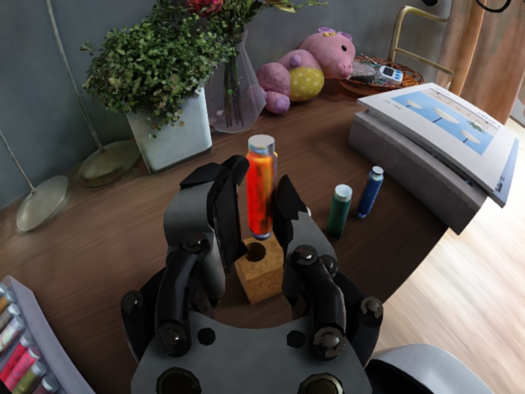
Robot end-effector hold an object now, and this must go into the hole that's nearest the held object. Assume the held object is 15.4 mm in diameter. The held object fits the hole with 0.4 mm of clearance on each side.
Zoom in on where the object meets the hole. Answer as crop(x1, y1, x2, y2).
crop(200, 120, 350, 270)
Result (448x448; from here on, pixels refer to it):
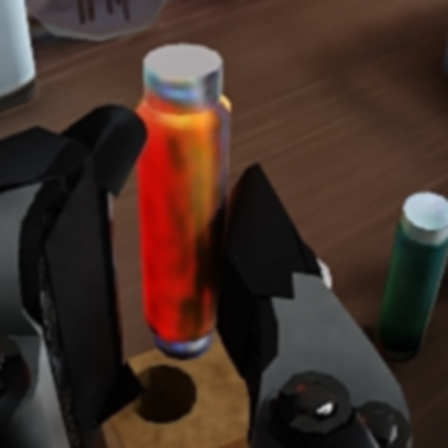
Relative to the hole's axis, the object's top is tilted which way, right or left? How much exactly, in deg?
right, 2 deg
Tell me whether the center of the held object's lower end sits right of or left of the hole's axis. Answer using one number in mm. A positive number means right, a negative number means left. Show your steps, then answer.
Bottom at [183, 338], hole at [162, 393]
Gap along the axis ≈ 21.8 mm
Pushed straight in, it lands at [185, 392]
Its miss has a component of 23.7 px right
Scale that way ≈ 4.34 px/mm
Offset = 23.7 / 4.34 = 5.5 mm
So: 5.5
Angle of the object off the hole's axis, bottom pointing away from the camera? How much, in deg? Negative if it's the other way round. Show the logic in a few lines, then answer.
If it were straight, the object would be seen about 35° from end-on
It's seen about 42° from end-on
Its top leans 42 - 35 = 7° away from the camera, so its bottom points toward the camera
So: -7
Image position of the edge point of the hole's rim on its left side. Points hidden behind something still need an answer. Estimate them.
[127, 395]
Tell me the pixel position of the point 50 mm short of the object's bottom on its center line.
[183, 131]
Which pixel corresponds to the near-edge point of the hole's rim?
[164, 423]
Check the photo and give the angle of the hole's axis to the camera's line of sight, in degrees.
31 deg
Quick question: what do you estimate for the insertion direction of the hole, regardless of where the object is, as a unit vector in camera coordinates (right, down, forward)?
[0.02, 0.69, 0.72]
